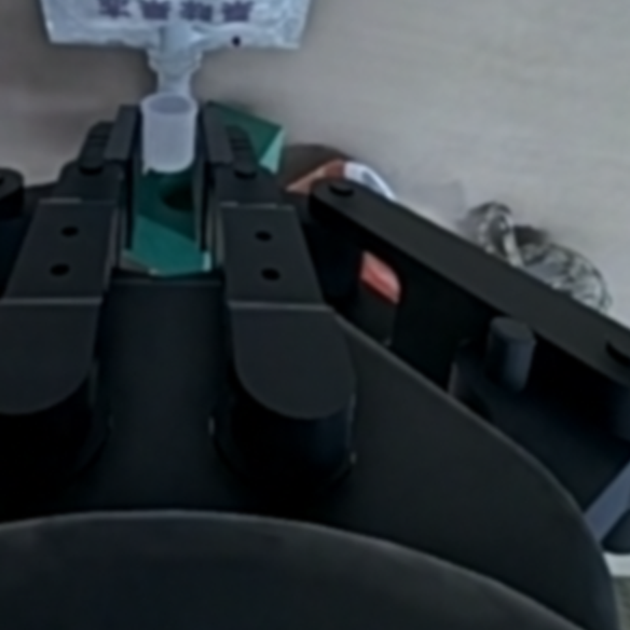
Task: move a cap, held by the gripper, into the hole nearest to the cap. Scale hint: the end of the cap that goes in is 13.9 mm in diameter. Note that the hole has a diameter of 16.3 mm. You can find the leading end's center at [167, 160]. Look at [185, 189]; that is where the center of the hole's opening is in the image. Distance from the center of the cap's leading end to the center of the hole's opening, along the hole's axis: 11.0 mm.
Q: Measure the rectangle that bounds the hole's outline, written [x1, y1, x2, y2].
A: [157, 168, 214, 211]
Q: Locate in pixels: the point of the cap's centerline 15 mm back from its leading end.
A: [169, 111]
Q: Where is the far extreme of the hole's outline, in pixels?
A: [186, 168]
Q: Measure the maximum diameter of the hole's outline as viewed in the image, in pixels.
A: 58 px
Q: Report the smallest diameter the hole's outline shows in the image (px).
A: 43 px
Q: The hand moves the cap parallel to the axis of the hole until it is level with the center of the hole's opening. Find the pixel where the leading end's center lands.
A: [166, 189]
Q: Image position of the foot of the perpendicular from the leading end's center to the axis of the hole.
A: [187, 160]
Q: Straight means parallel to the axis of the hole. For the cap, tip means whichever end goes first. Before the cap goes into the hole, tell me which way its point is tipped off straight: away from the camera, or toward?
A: Toward
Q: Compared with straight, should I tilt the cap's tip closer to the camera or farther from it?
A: Farther from the camera.
